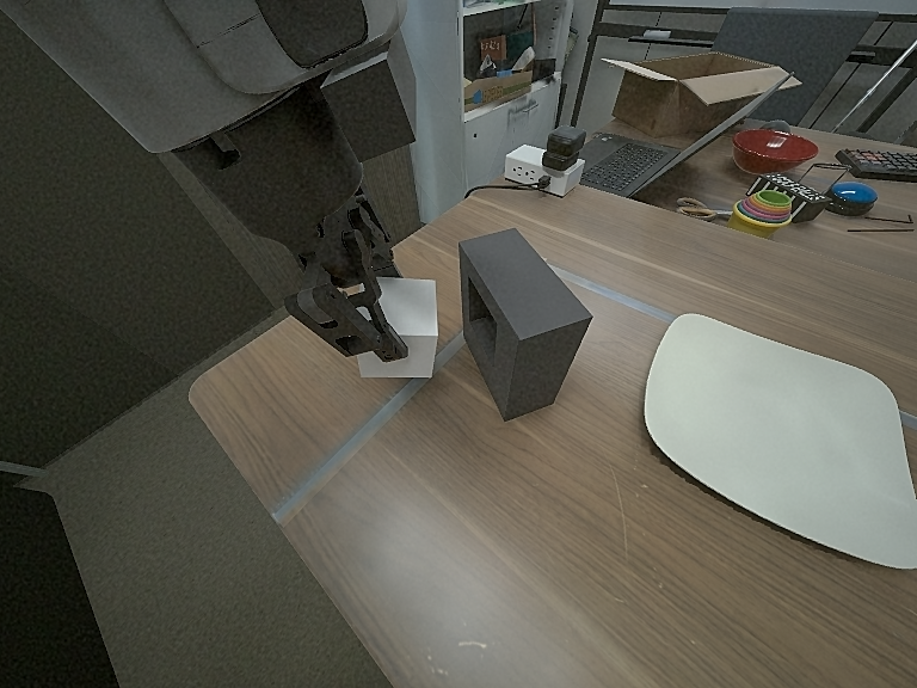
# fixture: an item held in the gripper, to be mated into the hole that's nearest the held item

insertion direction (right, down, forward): [0.94, -0.30, 0.17]
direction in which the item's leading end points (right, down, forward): [0.99, 0.03, 0.17]
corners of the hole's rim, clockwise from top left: [468, 275], [497, 324], [493, 368], [469, 321]
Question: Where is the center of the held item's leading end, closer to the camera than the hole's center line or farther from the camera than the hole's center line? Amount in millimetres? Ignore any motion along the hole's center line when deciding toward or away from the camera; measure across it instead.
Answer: Hard to tell from this view: somewhere between 4.0 mm closer and 15.0 mm farther. I'd look again from closer, or from another side.
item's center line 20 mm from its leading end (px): [412, 329]
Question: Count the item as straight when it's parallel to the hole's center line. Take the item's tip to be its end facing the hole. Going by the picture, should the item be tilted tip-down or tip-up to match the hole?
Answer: tip-up
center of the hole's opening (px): [481, 322]
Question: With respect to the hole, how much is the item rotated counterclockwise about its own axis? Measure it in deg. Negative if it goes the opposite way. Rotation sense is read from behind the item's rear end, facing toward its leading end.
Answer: -3
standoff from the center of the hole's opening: 46.1 mm
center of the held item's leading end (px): [433, 330]
